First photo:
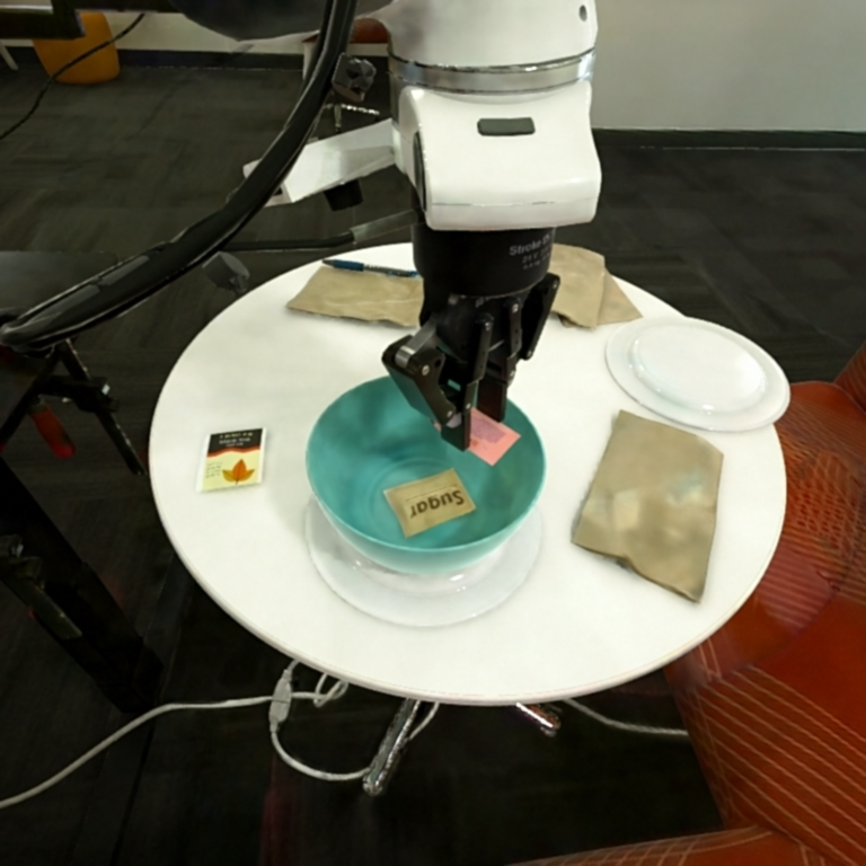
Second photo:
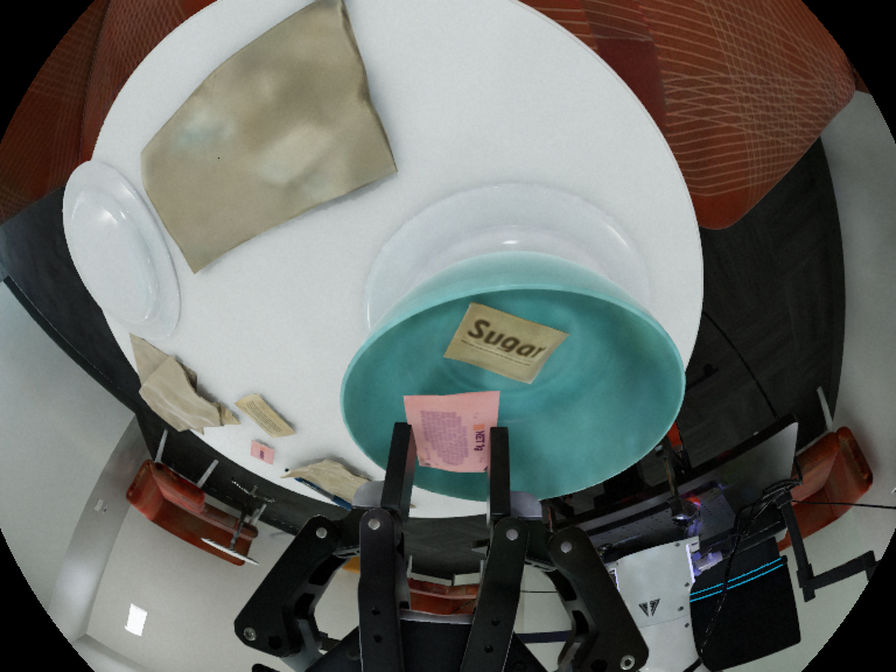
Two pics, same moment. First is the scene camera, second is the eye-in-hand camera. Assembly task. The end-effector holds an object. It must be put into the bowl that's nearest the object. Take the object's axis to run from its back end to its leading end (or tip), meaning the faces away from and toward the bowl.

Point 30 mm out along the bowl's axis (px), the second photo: [518, 495]
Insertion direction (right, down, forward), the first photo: [-0.04, 0.69, 0.72]
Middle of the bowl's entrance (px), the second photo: [515, 438]
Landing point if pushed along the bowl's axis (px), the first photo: [472, 443]
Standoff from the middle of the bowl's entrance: 10 mm
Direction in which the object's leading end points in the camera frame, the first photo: [-0.03, 0.69, 0.72]
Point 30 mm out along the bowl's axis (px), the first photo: [428, 418]
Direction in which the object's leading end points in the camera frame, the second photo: [0.07, -0.66, 0.75]
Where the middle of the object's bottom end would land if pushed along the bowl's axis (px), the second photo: [459, 412]
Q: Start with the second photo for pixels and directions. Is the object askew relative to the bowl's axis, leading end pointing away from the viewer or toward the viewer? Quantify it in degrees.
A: Toward, 1°
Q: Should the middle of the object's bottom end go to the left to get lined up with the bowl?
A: No
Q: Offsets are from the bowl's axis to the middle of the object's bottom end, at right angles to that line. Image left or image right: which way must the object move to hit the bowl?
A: Image right
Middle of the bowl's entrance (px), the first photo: [426, 448]
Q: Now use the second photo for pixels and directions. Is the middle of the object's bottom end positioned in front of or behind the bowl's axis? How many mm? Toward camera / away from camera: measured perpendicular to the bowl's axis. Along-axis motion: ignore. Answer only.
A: In front, 22 mm
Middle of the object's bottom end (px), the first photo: [473, 434]
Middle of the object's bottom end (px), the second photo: [458, 431]
